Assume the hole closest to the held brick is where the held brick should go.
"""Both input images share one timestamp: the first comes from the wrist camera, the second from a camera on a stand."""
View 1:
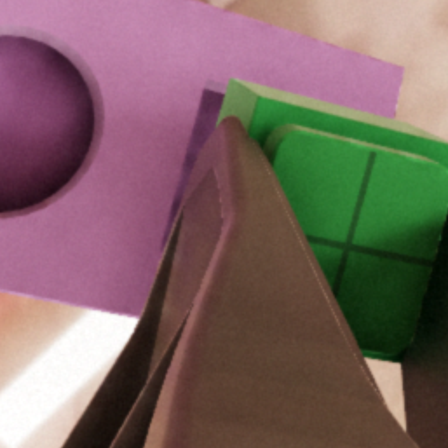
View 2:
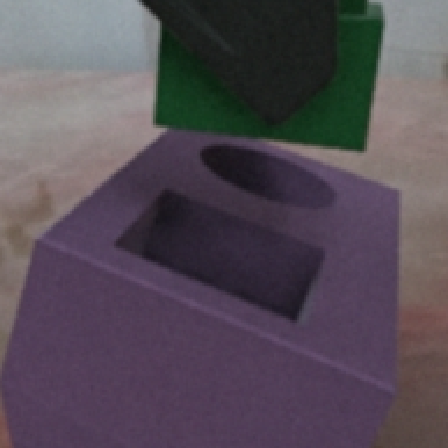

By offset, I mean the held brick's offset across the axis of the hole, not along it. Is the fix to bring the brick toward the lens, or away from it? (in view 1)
Away from the lens, 3 mm.
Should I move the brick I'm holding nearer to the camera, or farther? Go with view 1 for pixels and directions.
I should move it farther.
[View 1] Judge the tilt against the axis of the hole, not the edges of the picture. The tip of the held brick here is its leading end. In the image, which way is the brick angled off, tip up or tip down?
Tip up
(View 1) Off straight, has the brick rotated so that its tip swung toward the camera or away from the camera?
Away from the camera
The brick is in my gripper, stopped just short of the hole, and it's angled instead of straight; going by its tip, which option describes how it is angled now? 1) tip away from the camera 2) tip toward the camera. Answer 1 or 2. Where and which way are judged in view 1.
1
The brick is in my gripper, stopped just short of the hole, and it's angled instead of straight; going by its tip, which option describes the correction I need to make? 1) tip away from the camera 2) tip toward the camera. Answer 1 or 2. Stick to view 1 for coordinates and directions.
2
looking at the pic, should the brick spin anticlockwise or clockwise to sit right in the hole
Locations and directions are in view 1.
clockwise
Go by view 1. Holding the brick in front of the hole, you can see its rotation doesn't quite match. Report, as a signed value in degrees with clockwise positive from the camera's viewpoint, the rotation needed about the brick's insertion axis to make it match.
+2 degrees
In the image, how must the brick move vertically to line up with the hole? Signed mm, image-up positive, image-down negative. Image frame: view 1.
+1 mm
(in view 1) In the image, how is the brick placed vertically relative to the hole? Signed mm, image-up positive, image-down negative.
-1 mm
